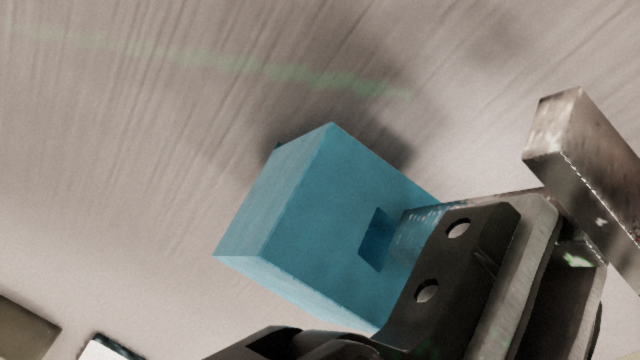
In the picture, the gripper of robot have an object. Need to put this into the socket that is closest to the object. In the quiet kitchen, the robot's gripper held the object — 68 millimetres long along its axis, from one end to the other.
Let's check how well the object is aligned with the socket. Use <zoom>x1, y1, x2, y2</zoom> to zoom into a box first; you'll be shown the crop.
<zoom>340, 190, 460, 310</zoom>
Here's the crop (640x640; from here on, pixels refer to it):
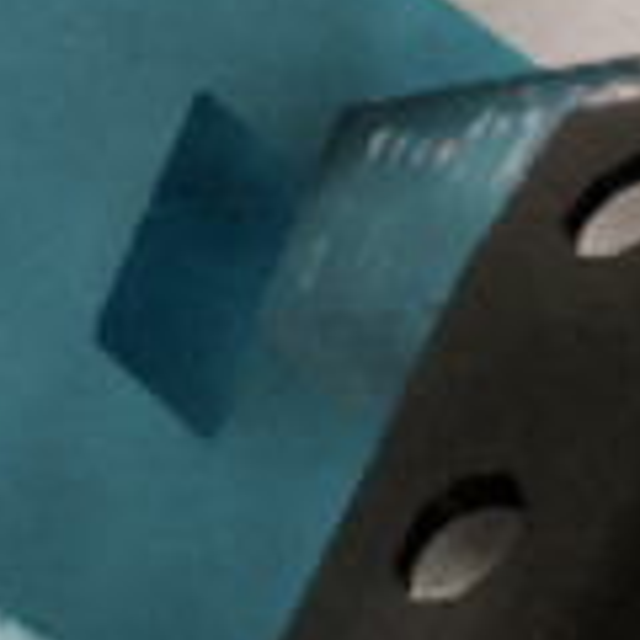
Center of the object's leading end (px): [342, 262]
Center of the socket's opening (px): [206, 265]
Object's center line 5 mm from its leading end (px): [404, 257]
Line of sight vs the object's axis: 39°
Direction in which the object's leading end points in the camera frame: [-0.50, 0.14, 0.86]
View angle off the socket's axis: 32°
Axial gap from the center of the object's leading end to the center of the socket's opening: 5.1 mm
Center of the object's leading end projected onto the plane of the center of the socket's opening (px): [287, 264]

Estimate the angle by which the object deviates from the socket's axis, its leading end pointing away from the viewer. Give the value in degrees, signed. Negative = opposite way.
-4

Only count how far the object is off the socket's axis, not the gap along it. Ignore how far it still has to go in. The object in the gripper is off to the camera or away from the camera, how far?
Away from the camera, 5.1 mm.

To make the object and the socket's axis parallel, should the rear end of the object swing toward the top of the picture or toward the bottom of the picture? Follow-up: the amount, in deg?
Down, 1°
